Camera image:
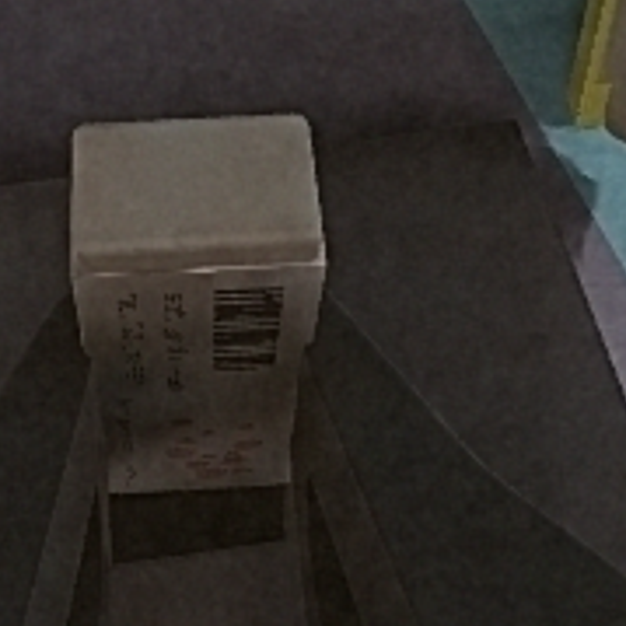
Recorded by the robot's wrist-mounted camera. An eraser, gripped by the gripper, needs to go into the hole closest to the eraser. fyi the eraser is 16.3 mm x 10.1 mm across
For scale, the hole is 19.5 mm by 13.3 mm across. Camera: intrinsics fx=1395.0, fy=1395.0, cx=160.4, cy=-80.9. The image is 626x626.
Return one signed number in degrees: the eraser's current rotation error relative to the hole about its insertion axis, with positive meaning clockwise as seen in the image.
5
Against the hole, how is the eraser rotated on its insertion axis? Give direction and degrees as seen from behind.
Clockwise 5°
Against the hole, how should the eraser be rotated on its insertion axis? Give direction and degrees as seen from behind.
Anticlockwise 5°
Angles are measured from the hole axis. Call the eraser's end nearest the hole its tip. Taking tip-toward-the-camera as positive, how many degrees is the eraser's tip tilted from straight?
-8 degrees
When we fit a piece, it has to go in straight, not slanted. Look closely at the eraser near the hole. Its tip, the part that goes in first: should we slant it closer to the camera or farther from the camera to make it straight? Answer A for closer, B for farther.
A
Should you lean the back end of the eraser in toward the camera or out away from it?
away
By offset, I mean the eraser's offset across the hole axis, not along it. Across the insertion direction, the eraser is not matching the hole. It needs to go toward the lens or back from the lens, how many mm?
Toward the lens, 2.1 mm.
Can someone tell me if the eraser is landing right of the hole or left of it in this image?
It's landing left of it.
